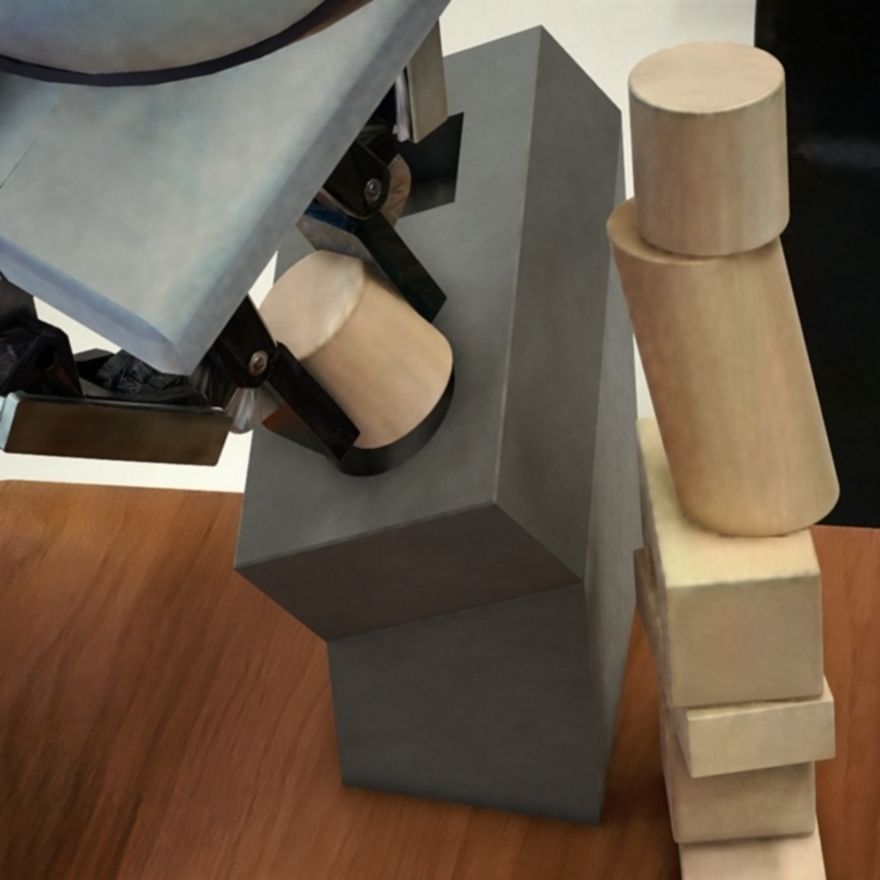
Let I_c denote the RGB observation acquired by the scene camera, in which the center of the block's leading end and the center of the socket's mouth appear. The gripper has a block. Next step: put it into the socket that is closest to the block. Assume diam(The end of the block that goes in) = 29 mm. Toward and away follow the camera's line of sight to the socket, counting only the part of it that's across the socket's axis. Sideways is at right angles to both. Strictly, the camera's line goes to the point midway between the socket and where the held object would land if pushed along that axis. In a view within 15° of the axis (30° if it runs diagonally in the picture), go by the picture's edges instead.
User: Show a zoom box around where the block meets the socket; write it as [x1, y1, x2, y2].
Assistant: [250, 190, 580, 520]
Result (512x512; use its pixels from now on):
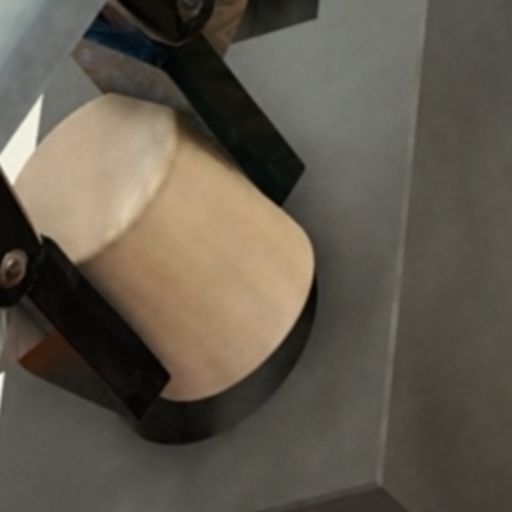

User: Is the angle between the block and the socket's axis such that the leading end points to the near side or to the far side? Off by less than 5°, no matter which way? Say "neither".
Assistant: Near side

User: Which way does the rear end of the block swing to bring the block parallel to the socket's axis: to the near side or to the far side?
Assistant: Near side

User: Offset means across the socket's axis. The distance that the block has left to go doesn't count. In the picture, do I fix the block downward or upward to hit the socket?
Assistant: Fix it downward in the picture.

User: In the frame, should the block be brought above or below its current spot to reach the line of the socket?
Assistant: Below

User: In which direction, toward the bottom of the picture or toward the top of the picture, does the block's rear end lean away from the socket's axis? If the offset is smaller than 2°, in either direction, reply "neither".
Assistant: neither

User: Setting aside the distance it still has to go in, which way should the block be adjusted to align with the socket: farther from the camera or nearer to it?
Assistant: Farther

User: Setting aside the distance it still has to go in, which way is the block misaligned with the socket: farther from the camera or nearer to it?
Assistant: Nearer
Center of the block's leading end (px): (228,310)
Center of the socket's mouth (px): (210,332)
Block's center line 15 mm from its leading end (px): (156,245)
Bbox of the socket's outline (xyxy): [106, 221, 317, 445]
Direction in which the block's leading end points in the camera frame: [0.60, 0.55, 0.58]
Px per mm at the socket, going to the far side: 5.2
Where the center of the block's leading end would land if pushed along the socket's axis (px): (239,321)
